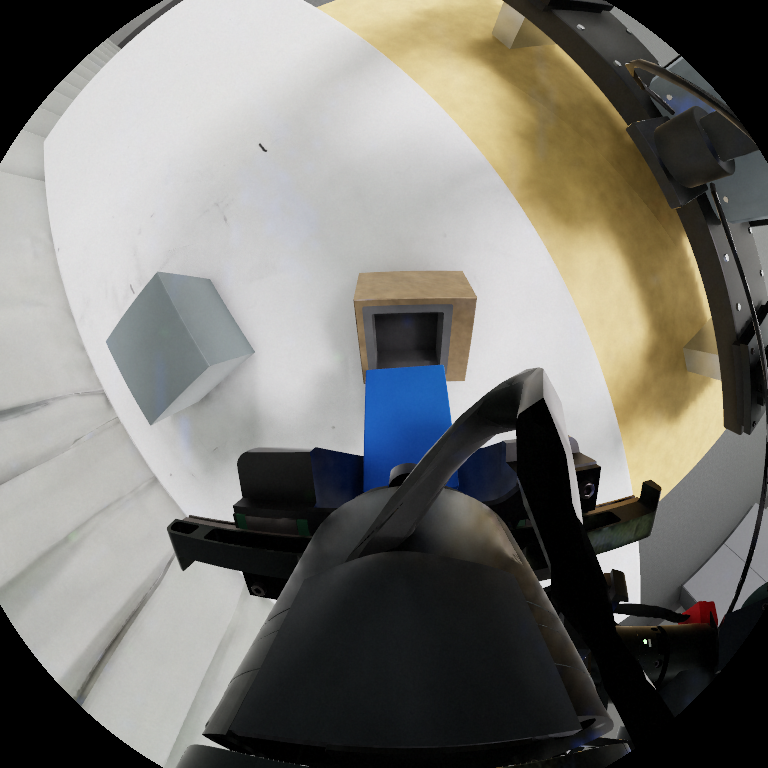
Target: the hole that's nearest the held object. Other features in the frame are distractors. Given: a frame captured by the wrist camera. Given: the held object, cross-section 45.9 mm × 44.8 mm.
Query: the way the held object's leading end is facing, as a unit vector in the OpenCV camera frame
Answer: [-0.01, -0.83, 0.55]
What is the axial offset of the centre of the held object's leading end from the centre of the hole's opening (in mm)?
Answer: 29.3
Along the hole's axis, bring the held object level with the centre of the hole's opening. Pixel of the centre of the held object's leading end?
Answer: (404, 359)
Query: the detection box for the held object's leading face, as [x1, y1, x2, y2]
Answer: [365, 364, 444, 408]
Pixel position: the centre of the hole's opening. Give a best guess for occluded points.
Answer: (408, 343)
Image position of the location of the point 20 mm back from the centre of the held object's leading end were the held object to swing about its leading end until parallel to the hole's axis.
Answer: (408, 412)
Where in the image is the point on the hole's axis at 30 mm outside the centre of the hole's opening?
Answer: (410, 372)
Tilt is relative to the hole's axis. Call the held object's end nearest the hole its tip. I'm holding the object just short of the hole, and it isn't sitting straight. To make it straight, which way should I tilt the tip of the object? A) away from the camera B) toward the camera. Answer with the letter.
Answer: A
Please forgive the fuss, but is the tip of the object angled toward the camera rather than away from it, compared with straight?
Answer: Yes
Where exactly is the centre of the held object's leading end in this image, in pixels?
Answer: (406, 388)
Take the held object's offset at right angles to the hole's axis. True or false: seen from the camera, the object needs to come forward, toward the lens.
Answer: True
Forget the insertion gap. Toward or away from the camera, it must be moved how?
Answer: Toward the camera
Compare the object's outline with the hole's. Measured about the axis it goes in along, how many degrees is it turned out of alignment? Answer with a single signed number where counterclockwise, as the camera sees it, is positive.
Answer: +4 degrees
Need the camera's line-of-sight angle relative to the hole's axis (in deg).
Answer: 35
